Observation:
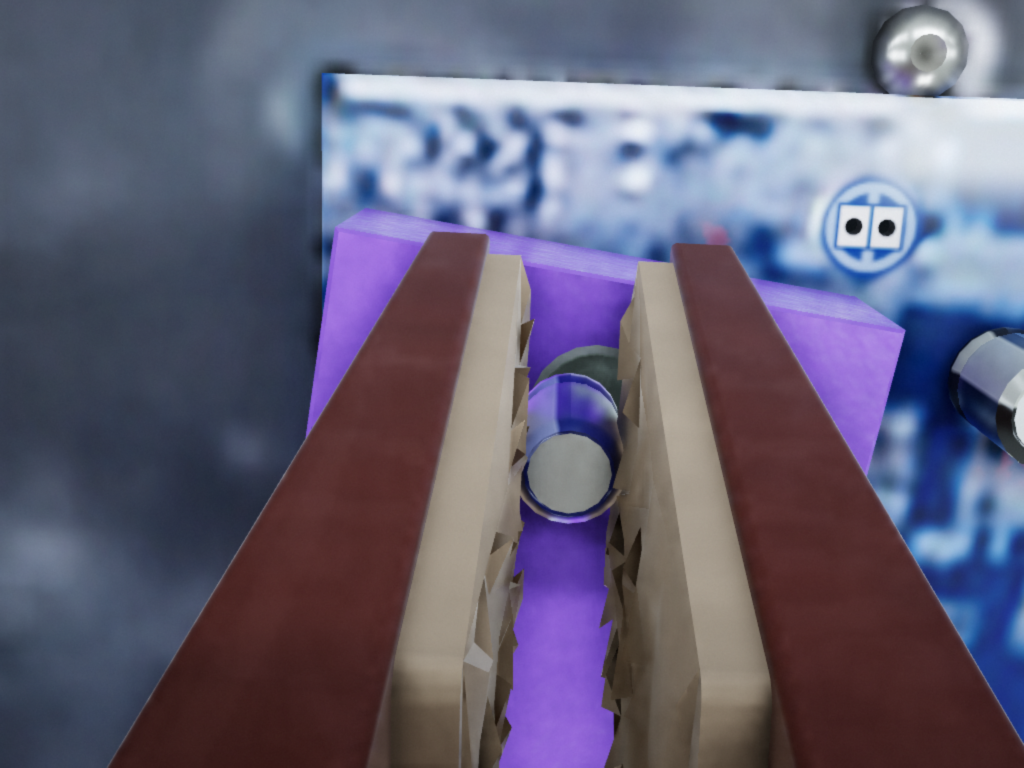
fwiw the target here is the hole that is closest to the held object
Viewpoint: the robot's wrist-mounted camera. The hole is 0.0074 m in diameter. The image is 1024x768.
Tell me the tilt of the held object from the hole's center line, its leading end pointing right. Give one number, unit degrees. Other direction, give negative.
+1
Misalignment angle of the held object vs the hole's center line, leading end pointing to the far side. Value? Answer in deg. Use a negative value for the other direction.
-1
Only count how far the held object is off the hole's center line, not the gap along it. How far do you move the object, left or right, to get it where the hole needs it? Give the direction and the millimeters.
2 mm right
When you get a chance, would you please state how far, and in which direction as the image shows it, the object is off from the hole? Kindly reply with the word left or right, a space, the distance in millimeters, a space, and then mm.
left 2 mm
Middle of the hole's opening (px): (595, 409)
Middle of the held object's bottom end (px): (569, 418)
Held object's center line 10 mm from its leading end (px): (569, 468)
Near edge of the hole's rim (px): (589, 353)
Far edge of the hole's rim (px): (600, 464)
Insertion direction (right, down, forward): [0.03, -0.24, 0.97]
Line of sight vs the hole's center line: 15°
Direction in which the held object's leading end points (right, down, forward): [0.05, -0.25, 0.97]
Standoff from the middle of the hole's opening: 1 mm
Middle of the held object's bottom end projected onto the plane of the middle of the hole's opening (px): (568, 413)
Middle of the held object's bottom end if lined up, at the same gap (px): (595, 414)
